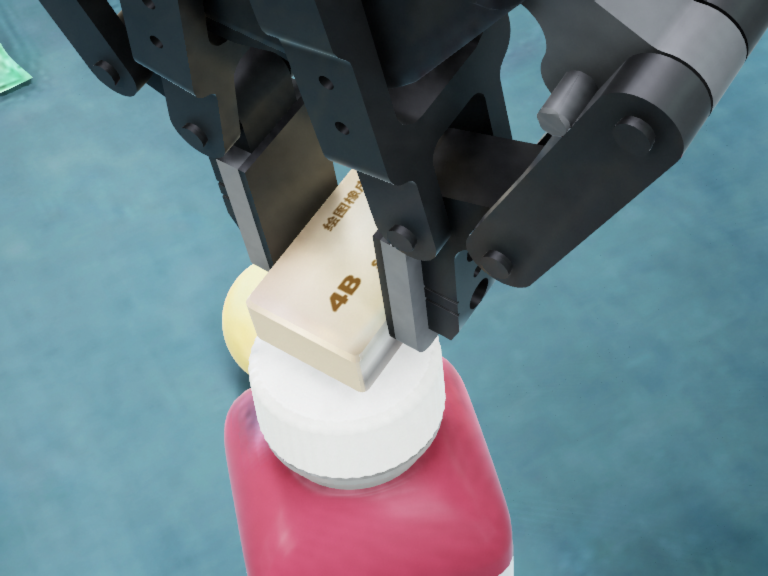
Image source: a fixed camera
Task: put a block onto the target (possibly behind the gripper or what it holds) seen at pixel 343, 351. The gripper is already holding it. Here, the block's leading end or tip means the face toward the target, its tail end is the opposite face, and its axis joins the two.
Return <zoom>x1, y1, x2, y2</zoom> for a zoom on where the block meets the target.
<zoom>180, 110, 590, 520</zoom>
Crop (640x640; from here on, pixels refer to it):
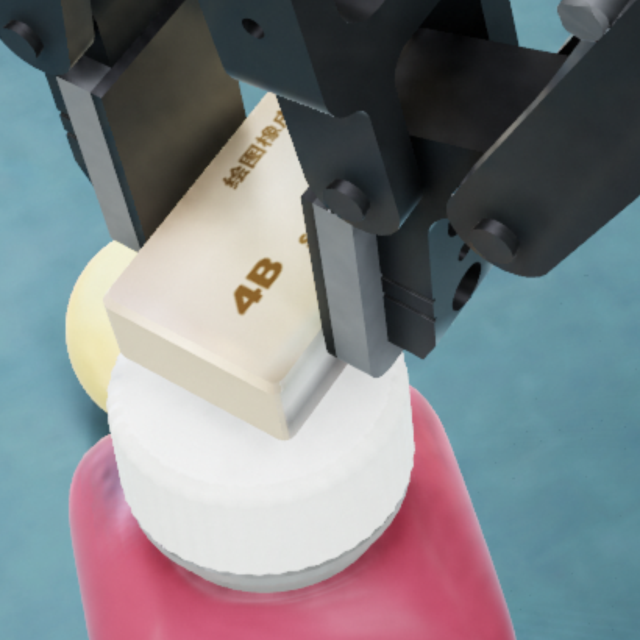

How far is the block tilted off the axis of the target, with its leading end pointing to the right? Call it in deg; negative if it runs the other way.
2.3

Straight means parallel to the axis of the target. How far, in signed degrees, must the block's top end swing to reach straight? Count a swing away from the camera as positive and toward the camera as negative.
+11.2°

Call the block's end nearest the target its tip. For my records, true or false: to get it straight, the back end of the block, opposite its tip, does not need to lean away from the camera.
False

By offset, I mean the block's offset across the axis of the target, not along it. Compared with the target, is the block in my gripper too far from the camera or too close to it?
It's too far from the camera.

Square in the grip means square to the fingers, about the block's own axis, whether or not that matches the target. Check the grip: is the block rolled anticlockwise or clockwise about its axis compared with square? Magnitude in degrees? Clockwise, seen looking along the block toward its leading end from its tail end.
Anticlockwise, 0.1°
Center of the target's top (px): (255, 377)
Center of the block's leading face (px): (296, 271)
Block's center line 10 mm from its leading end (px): (288, 228)
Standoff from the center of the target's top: 11.0 mm
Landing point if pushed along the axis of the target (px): (303, 328)
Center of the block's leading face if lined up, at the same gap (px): (246, 320)
